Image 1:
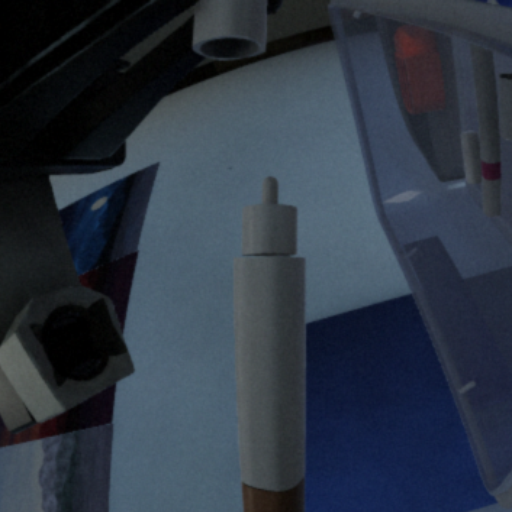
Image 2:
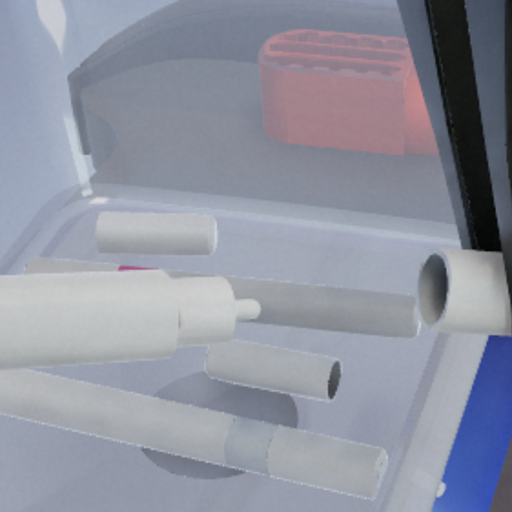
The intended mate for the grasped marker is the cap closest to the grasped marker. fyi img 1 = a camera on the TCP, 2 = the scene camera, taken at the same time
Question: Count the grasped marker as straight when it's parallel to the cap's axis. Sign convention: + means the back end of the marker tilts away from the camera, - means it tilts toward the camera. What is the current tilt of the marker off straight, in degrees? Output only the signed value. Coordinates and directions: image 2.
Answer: -8

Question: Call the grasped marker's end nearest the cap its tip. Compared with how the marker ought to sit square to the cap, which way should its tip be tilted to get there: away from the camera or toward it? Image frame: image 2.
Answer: Toward it

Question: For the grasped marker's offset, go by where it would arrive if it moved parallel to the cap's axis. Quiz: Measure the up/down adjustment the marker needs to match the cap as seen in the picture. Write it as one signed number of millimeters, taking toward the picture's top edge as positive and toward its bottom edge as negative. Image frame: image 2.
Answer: +4.7 mm

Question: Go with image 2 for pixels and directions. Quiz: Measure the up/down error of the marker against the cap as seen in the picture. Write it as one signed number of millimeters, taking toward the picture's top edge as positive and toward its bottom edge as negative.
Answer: -4.7 mm

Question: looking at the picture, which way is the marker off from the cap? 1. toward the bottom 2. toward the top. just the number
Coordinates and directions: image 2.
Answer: 1

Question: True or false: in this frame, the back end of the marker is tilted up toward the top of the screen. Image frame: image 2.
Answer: False

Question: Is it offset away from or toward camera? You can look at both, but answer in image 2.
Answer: Away

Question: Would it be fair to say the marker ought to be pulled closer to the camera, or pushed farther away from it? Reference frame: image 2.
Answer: pulled

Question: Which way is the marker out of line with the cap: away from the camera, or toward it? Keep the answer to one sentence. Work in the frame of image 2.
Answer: It is out of line away from the camera.
